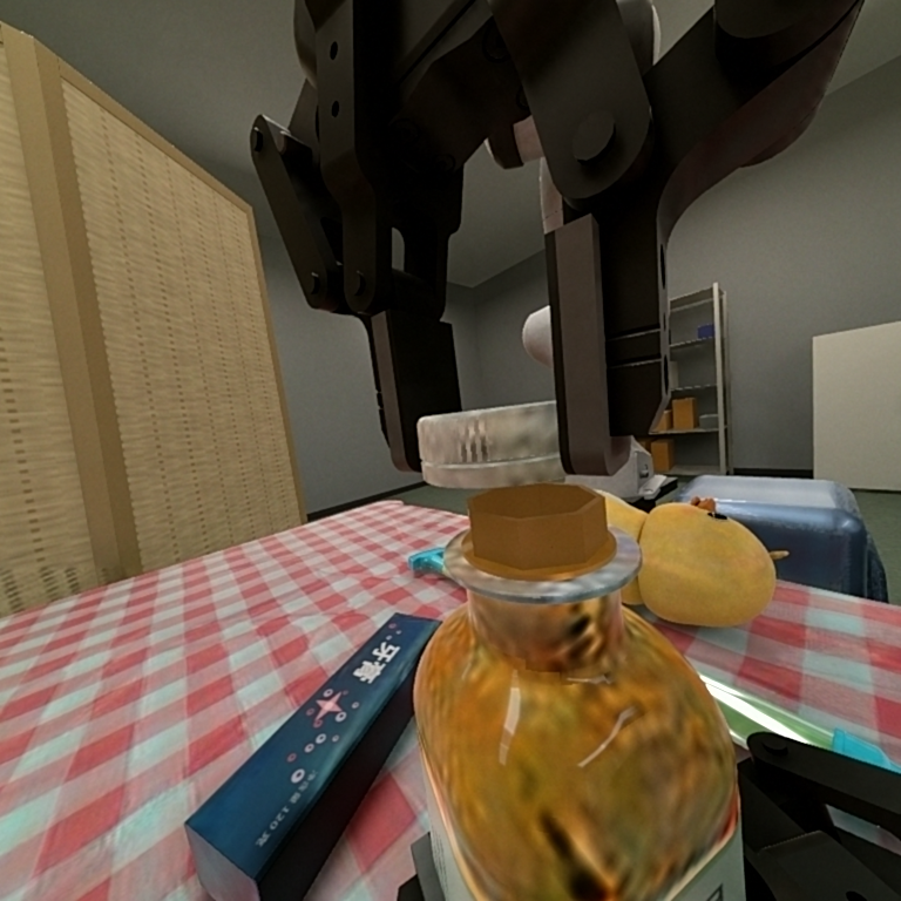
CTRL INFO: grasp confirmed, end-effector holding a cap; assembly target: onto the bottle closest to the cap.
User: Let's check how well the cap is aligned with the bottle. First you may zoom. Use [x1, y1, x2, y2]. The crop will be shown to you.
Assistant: [330, 290, 680, 640]
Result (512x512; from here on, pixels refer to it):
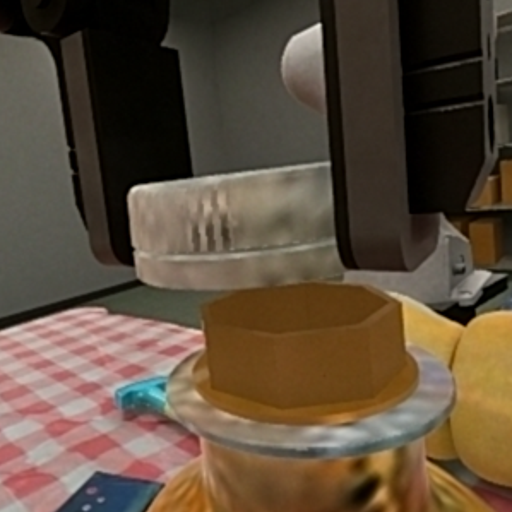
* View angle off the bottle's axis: 74°
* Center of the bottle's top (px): (291, 302)
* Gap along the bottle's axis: 7 mm
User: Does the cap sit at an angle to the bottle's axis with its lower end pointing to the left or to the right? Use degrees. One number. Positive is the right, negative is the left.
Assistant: 0
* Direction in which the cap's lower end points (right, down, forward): [0.12, 0.99, 0.11]
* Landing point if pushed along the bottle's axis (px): (258, 306)
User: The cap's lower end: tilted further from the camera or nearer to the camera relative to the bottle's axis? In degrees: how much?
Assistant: 0°
